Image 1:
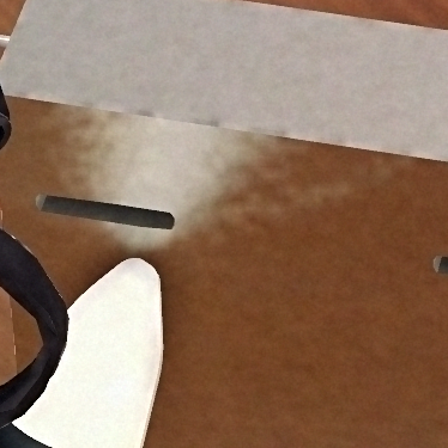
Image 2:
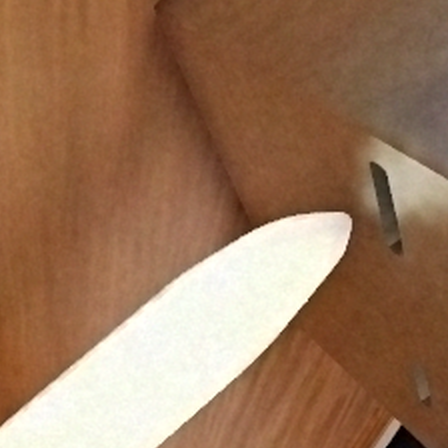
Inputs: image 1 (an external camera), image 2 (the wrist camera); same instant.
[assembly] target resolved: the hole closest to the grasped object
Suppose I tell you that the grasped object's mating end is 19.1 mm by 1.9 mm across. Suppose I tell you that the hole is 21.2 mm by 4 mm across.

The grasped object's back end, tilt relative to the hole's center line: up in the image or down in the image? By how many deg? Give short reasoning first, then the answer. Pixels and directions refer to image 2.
Leading end at (350, 218)
50 mm back along its center line: (105, 404)
If it were straight, that would be at (106, 404)
The difference has a component of 0.4 px up in the image
At about 5.27 px/mm, that's 0.4 / 5.27 = 0.1 mm
Its back end leans asin(0.1 / 50) = 0° that way
Answer: 0°

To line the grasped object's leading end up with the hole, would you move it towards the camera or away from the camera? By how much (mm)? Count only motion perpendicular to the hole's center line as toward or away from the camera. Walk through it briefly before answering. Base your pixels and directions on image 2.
Image 2: leading end at (350, 218), hole at (387, 212)
Image 1: leading end at (135, 259), hole at (105, 211)
Let g be the gap along the axis, d the offset away from image 2's camera, and s the offset downward in image 2
s ≈ -2.9 mm
In image 2 it looks 4.3 mm out along the axis: 0.95 g + 0.31 d = 4.3
In image 1 it looks 6.8 mm across the axis (right is positive): 0.95 d + 0.33 s = 6.8
Solving: g = 1.9 mm, d = 8.2 mm
Answer: 8.2 mm towards

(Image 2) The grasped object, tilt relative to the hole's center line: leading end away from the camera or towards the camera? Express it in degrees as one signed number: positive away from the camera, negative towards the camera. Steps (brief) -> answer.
If it were straight, the grasped object would be seen about 74° from end-on
It's seen about 73° from end-on
Its back end leans 74 - 73 = 1° towards the camera, so its leading end points away from the camera
Answer: +1

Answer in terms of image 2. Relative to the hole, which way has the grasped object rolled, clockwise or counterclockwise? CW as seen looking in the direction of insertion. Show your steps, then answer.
Across its leading end, its midline runs from (343, 206) to (356, 230)
Matched to the hole, that would run from (347, 208) to (352, 228)
So it's rolled about 21° counterclockwise
Answer: Counterclockwise
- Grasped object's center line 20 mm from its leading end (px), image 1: (99, 355)
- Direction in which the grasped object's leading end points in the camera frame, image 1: [0.23, -0.67, 0.71]
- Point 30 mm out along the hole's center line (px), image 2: (217, 340)
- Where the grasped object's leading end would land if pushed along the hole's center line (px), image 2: (360, 210)
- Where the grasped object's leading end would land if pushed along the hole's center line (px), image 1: (139, 251)

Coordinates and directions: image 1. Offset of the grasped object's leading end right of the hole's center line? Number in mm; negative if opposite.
+6.7

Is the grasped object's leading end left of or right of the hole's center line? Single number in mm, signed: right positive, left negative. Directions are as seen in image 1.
+6.7

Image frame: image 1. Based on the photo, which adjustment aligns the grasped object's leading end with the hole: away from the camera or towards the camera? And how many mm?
5.4 mm towards

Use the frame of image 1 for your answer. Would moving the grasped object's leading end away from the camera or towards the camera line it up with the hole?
Towards
